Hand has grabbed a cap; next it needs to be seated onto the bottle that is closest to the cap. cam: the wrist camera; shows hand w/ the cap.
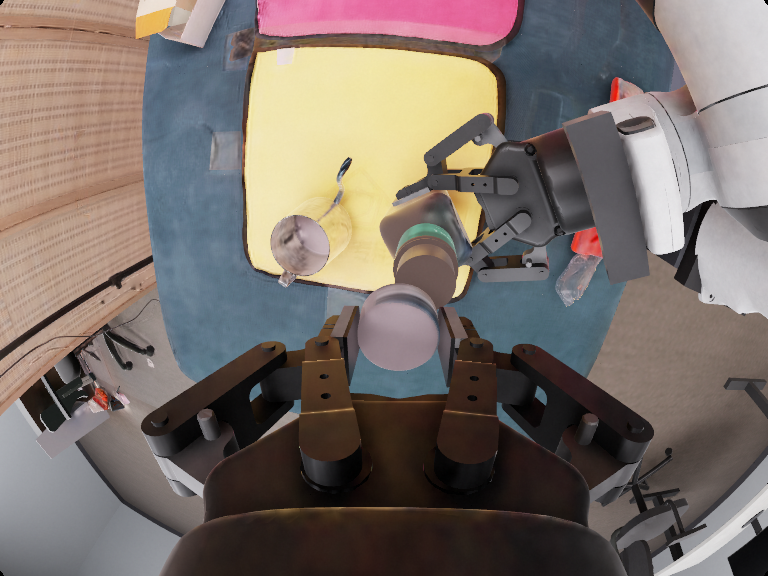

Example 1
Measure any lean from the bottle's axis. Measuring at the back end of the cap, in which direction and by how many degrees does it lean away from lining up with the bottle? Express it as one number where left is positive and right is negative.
-5°
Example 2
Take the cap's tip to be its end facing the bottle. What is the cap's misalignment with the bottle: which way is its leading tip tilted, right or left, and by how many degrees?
Left, 5 degrees
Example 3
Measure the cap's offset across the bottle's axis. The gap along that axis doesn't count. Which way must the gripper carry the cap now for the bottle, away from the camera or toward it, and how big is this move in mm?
Toward the camera, 17.1 mm.
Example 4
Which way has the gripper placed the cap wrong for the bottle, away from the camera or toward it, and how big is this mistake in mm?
Away from the camera, 17.1 mm.
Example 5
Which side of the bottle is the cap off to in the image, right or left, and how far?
Left, 11.2 mm
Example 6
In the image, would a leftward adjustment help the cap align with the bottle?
No
